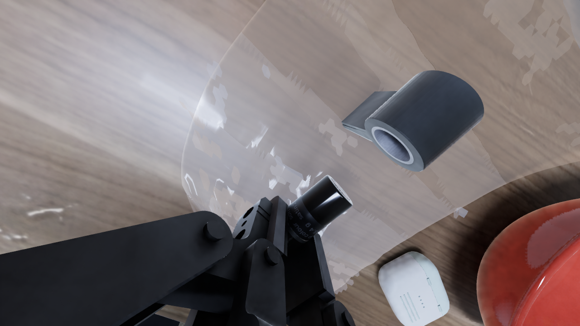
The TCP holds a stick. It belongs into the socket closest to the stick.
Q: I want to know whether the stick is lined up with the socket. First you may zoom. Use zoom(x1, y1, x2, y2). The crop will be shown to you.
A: zoom(280, 70, 480, 270)
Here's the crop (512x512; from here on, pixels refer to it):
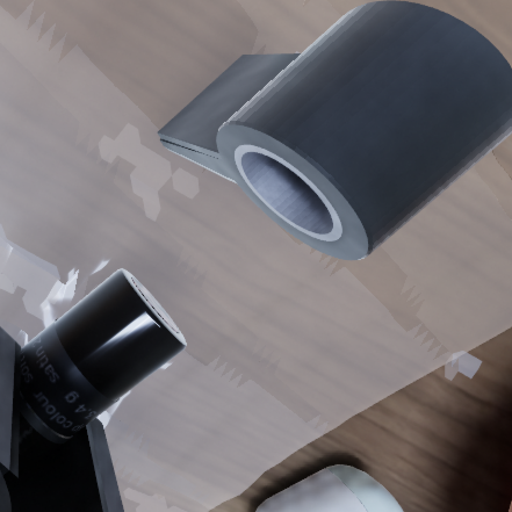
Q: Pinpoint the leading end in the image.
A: (155, 304)
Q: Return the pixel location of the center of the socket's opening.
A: (284, 193)
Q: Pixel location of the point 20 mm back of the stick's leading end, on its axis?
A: (72, 370)
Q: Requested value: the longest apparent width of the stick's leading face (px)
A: 104
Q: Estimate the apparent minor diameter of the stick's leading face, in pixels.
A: 10
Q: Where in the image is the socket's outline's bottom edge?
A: (328, 233)
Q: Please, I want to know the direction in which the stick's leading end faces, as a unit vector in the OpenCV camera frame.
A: [0.73, -0.65, -0.20]
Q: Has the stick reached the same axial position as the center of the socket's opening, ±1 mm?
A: No
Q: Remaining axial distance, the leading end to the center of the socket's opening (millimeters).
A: 31.0 mm
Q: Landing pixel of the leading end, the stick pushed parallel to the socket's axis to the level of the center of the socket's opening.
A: (289, 187)
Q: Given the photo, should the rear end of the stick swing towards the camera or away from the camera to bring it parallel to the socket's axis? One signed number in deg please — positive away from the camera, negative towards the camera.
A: -7
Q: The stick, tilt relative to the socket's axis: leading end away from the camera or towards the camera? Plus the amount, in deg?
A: 7 degrees towards
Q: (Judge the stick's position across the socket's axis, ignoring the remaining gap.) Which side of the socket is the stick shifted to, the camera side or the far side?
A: The camera side, 3.8 mm.
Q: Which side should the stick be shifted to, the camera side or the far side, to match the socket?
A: The far side, 3.8 mm.
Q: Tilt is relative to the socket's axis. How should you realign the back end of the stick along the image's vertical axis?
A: Tilt it down
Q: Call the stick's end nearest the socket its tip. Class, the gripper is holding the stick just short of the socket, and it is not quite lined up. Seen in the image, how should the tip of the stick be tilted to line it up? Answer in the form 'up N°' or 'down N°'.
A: up 3°
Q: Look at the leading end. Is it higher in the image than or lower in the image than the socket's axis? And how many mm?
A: 0.2 mm higher
